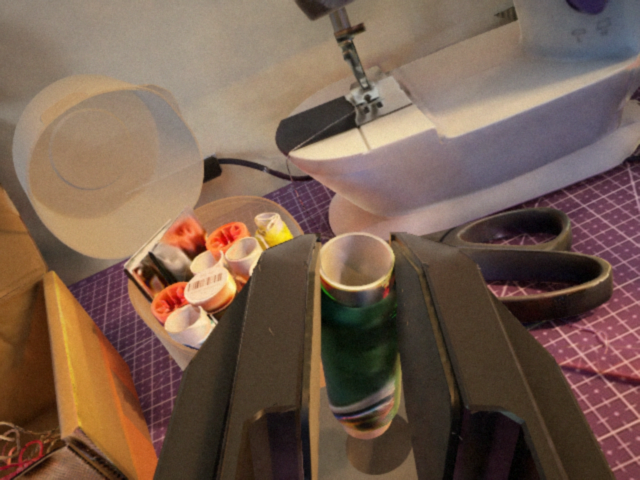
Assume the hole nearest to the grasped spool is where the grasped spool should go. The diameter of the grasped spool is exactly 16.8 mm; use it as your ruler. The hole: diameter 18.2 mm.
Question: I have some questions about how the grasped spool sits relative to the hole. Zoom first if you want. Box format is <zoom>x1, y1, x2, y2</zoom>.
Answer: <zoom>180, 140, 520, 480</zoom>
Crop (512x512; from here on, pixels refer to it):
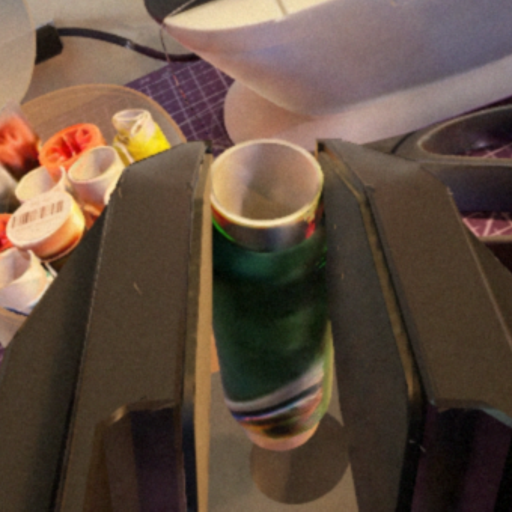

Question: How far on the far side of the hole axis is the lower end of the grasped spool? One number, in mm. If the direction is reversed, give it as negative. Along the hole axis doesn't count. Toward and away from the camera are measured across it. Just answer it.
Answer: -2.3

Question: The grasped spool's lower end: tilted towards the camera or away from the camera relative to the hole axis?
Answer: Away

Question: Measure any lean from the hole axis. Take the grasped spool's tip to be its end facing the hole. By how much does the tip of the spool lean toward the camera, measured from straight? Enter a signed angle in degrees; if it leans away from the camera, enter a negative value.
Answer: -14°

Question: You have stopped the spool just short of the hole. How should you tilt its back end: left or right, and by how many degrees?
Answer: Left, 11°

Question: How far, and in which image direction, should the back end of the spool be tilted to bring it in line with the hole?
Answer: 11° to the left

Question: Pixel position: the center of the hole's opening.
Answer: (299, 454)

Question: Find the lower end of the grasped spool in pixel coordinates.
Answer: (278, 411)

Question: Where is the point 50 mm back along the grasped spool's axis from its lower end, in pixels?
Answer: (266, 213)

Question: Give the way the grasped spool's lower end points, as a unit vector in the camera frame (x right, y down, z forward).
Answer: [0.09, 0.69, 0.72]

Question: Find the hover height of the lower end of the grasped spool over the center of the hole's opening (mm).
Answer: 15.9 mm

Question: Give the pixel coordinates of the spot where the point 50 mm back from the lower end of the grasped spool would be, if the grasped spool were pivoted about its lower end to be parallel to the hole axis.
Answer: (162, 185)

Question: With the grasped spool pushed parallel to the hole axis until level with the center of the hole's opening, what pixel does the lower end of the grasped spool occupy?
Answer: (305, 464)
